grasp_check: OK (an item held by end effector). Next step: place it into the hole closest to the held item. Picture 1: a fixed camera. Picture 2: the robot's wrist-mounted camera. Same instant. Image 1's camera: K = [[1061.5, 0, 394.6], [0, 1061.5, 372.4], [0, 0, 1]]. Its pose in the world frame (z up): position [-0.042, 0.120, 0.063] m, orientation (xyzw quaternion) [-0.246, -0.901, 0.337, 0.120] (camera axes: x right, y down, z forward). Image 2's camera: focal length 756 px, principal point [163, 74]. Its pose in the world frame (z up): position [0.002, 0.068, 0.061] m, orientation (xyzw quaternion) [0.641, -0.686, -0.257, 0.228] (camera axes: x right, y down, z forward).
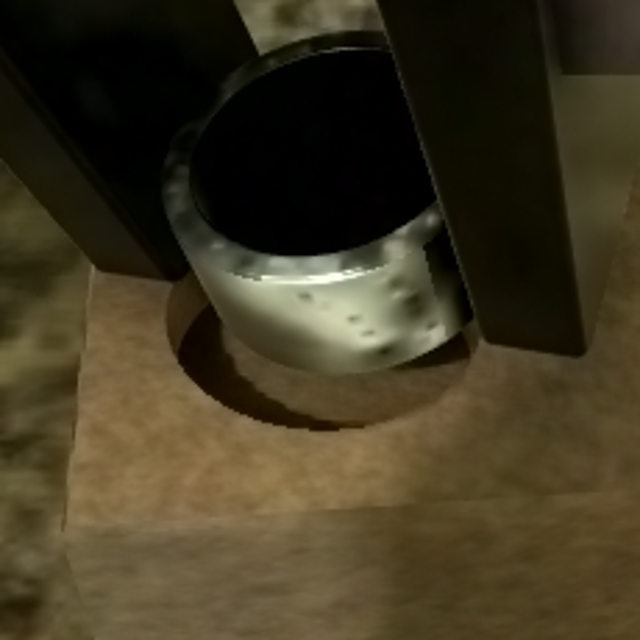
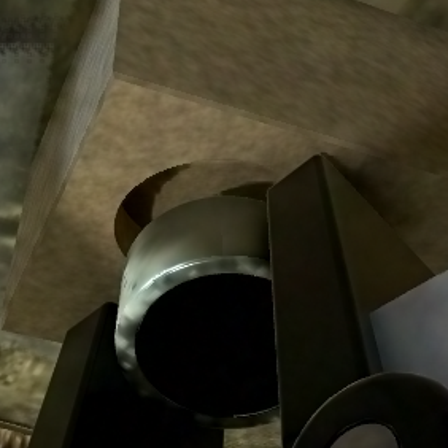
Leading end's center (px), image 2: [224, 280]
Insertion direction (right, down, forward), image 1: [-0.05, 0.67, 0.74]
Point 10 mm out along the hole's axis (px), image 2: [221, 305]
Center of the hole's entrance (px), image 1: [325, 307]
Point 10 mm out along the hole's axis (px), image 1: [325, 207]

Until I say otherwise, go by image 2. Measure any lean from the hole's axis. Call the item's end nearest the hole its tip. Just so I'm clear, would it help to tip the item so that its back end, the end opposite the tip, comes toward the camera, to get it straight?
No
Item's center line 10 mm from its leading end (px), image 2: [228, 343]
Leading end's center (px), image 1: [359, 246]
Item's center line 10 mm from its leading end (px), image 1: [328, 152]
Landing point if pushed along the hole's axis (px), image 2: [222, 248]
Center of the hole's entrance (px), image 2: [217, 231]

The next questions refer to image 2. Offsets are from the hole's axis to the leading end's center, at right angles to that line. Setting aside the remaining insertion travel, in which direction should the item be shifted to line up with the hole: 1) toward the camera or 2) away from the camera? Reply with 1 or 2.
1

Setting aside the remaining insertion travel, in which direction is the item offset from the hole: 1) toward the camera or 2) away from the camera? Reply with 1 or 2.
2
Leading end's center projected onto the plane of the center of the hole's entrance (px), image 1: [358, 289]
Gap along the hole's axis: 5 mm

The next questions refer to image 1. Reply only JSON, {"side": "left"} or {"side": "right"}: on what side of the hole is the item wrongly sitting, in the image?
{"side": "right"}

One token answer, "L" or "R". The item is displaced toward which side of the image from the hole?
R
